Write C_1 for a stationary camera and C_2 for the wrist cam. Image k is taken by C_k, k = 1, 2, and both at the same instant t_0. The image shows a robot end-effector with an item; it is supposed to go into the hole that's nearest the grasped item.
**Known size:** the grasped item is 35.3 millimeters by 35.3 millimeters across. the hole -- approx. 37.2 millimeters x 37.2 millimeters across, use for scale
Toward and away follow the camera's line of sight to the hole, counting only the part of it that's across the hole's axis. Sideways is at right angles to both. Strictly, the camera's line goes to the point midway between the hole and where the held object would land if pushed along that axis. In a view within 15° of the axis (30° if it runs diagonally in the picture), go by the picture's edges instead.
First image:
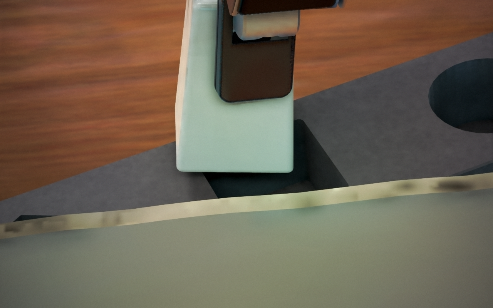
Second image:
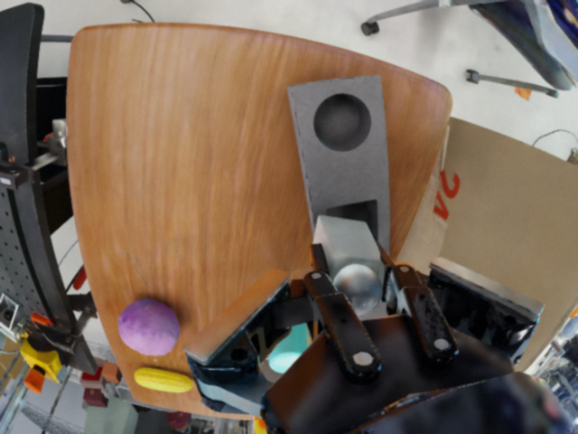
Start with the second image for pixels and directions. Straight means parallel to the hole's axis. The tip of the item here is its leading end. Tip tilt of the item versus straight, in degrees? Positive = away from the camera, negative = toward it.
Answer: +10°
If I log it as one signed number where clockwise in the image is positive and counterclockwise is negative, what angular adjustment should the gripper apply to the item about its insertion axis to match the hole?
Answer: -19°
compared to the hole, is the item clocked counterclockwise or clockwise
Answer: clockwise
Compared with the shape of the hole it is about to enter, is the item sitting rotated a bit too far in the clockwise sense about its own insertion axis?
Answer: Yes
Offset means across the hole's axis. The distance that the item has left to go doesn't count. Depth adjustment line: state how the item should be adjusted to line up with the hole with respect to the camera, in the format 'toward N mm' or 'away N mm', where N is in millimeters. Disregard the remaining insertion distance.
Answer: toward 2 mm
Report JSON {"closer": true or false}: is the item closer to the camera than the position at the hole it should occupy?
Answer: {"closer": false}
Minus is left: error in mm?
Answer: -15 mm
